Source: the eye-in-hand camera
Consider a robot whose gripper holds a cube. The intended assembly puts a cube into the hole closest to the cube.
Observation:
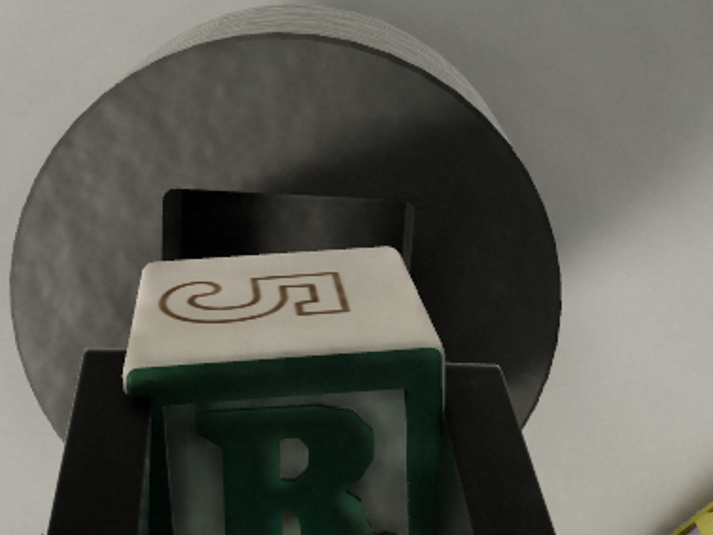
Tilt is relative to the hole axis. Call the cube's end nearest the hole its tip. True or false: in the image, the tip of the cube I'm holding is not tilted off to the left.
False
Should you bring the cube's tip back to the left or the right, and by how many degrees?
The right, 5.7°
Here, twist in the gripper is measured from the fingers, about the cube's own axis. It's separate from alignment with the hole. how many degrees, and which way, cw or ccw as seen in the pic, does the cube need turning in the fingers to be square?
6.2° cw
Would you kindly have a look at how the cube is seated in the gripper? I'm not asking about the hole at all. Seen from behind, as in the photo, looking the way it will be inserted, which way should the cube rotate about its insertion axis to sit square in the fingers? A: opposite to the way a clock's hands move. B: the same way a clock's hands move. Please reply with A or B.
B
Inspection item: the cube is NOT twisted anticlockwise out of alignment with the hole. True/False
False
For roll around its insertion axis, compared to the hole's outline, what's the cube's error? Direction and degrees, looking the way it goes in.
Counterclockwise 5.4°
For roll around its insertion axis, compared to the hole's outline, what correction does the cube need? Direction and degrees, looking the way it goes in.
Clockwise 5.4°
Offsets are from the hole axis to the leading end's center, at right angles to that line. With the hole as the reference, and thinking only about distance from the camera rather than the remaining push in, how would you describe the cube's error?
Further from the camera than the target
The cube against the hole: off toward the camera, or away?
away
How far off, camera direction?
3.1 mm too far from the camera.
